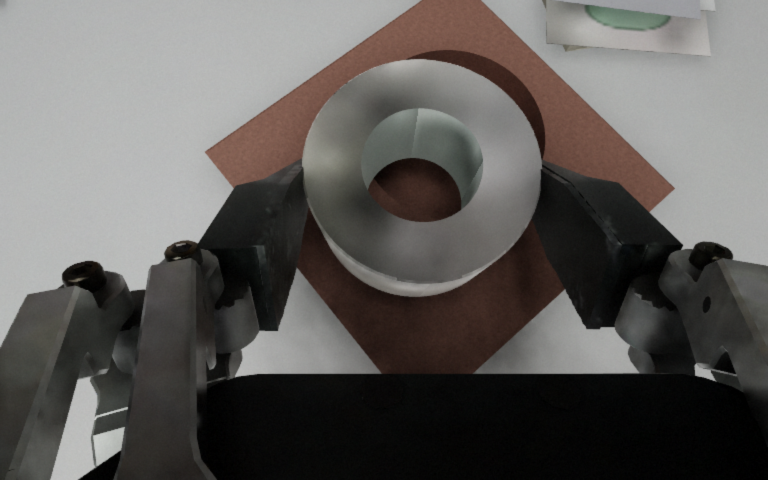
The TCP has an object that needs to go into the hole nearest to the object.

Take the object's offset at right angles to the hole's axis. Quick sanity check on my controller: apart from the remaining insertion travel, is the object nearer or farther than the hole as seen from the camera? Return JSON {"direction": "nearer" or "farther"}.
{"direction": "nearer"}

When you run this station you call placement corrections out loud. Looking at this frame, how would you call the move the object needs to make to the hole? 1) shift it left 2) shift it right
2
